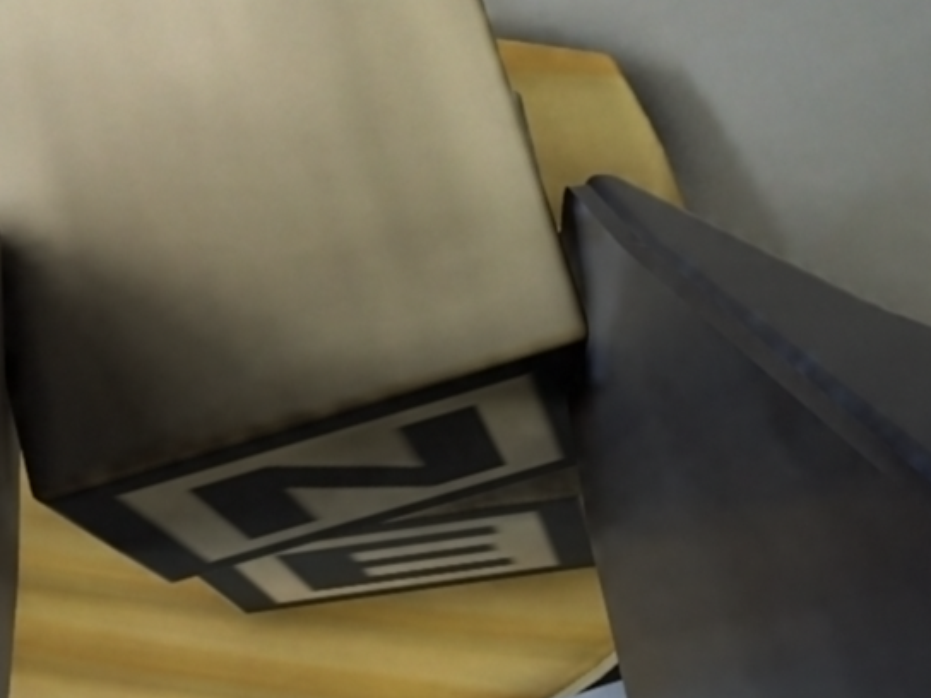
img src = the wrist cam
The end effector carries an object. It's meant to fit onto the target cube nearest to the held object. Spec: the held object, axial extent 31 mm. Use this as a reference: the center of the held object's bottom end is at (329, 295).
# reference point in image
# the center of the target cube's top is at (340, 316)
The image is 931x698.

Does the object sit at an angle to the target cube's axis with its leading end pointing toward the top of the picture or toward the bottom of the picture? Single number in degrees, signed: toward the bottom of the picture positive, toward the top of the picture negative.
0

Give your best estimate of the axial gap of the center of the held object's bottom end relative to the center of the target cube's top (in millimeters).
16 mm

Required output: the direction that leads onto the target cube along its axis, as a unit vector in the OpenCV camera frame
[0.20, 0.31, 0.93]

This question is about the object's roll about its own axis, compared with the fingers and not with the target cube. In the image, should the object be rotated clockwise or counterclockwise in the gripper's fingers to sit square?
clockwise

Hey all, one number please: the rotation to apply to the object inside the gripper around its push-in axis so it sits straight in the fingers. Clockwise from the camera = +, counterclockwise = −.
11°

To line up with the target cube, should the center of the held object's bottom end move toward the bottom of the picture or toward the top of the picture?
Up

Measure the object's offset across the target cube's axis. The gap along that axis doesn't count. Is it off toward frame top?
No

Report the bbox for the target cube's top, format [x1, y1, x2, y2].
[115, 84, 585, 555]

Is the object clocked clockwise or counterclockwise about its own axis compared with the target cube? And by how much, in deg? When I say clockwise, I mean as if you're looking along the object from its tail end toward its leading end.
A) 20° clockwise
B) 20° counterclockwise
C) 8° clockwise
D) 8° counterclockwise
D

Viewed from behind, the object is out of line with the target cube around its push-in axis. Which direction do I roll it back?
Clockwise

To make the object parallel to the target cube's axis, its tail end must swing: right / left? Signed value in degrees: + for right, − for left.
0

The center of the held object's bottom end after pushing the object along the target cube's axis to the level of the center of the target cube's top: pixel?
(364, 351)

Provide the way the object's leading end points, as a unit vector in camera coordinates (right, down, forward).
[0.19, 0.32, 0.93]

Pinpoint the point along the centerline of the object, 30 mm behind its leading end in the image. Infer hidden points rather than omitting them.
(242, 151)
